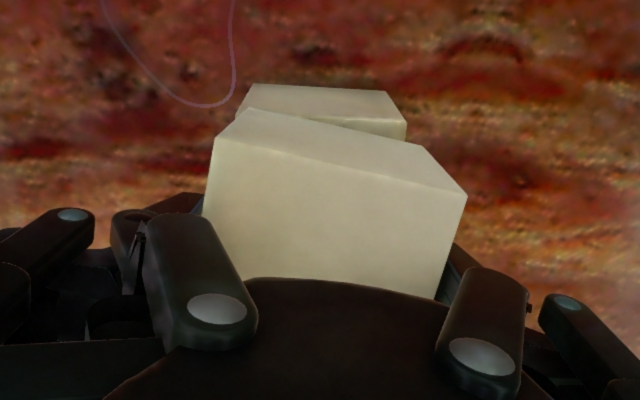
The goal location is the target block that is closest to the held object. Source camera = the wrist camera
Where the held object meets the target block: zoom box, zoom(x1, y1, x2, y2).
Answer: zoom(180, 0, 470, 290)
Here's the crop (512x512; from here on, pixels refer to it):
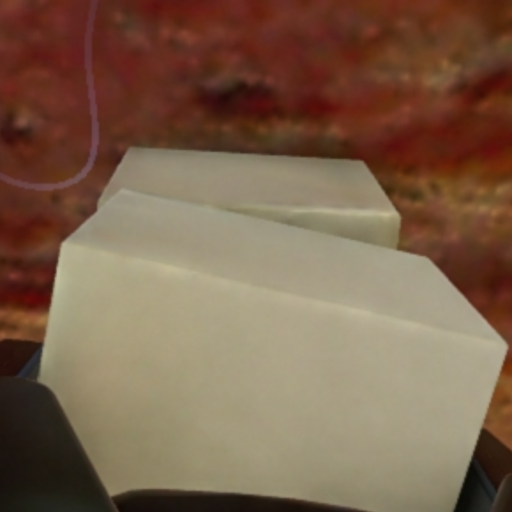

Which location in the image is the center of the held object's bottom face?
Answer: (242, 366)

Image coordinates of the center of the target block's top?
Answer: (241, 350)

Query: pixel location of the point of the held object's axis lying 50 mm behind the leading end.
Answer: (240, 471)

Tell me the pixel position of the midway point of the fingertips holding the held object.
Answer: (238, 420)

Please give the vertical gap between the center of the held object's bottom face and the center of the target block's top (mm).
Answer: 8 mm

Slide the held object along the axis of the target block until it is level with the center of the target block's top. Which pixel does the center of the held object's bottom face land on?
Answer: (242, 351)

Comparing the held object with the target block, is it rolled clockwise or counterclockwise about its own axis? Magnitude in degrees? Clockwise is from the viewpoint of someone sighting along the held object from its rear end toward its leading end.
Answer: clockwise, 10°

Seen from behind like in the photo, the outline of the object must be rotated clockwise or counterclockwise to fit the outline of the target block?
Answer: counterclockwise

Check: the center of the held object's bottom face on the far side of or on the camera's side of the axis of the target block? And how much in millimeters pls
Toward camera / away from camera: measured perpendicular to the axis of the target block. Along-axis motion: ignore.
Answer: 0 mm

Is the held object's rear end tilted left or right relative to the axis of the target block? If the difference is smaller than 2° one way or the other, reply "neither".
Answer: neither

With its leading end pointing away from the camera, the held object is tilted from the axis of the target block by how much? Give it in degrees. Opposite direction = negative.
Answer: 5

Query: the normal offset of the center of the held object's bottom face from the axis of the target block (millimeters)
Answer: 0 mm
